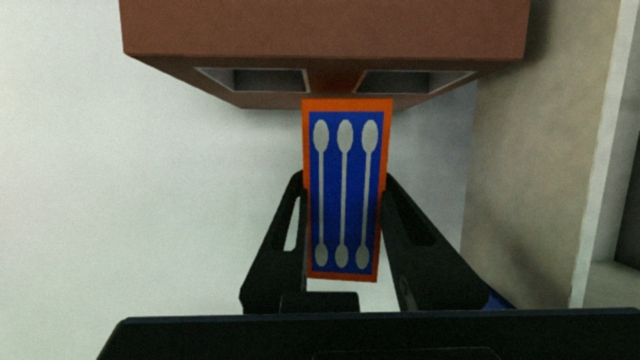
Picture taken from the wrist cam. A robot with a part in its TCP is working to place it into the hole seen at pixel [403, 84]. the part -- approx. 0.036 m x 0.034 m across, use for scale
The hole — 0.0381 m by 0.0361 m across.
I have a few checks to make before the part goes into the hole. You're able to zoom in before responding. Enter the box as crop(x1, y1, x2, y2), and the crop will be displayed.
crop(170, 0, 530, 360)
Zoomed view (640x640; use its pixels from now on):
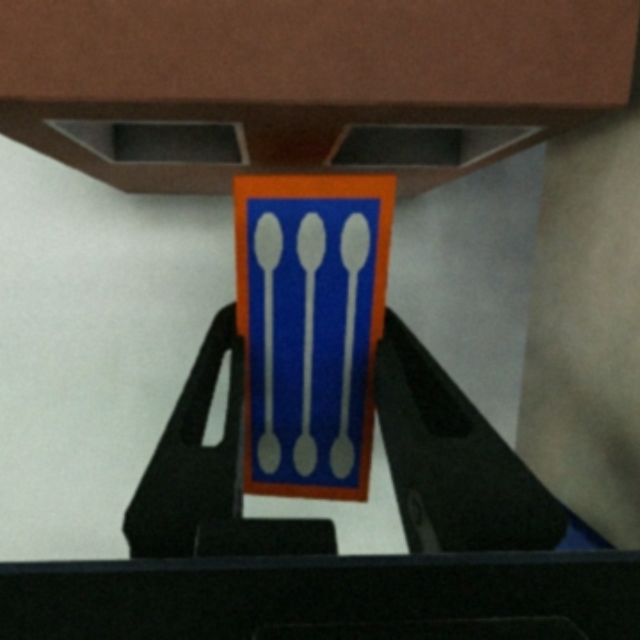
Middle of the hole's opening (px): (414, 149)
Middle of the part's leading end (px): (313, 175)
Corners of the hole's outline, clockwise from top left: (352, 126), (534, 129), (458, 166), (328, 164)
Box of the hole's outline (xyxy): [328, 126, 534, 166]
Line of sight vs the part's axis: 90°
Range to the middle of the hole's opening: 12.1 cm
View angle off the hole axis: 77°
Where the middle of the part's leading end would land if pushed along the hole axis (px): (313, 150)

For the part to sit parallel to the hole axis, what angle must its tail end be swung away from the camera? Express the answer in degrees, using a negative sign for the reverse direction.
-10

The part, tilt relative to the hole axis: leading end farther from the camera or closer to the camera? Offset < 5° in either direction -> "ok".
Closer

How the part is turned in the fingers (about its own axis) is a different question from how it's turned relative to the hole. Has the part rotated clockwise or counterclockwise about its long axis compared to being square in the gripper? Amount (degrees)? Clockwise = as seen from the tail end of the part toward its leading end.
7° counterclockwise

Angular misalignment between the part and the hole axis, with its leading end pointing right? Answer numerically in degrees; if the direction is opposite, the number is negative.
1

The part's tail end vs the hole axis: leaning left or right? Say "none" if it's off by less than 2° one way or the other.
none

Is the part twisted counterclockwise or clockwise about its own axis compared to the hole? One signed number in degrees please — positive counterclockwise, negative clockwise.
5
